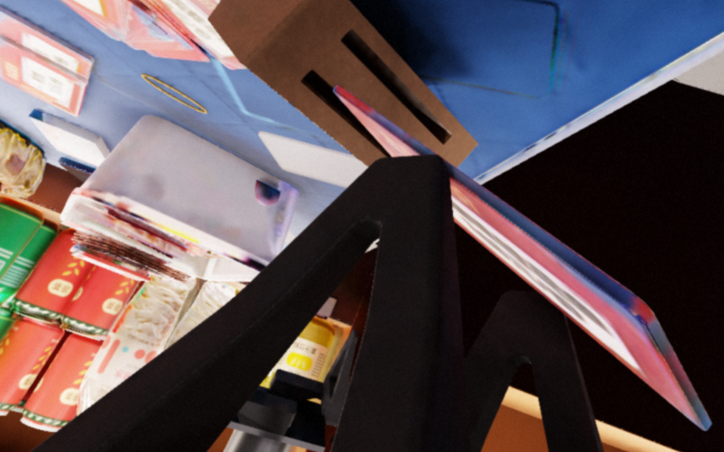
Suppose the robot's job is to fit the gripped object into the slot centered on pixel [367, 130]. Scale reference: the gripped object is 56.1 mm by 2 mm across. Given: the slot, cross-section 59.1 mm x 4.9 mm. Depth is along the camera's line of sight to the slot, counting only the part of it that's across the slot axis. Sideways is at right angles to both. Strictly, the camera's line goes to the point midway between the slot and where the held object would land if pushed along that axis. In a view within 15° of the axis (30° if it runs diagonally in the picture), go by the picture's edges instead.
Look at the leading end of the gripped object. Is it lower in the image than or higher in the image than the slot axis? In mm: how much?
0 mm
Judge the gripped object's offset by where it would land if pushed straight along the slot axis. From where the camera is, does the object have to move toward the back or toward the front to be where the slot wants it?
back
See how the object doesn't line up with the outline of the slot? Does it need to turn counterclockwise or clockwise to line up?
counterclockwise
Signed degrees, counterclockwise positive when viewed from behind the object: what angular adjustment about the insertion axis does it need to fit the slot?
+5
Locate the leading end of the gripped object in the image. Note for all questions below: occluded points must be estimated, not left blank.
[391, 151]
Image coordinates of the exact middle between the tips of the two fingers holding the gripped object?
[482, 238]
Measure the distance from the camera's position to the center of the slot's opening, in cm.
17.3 cm
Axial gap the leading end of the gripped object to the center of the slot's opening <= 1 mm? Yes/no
no
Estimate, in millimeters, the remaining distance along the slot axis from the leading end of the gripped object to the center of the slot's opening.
28 mm
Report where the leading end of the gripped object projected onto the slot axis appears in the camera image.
[408, 169]
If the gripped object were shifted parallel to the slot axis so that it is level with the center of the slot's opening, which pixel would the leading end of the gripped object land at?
[351, 113]
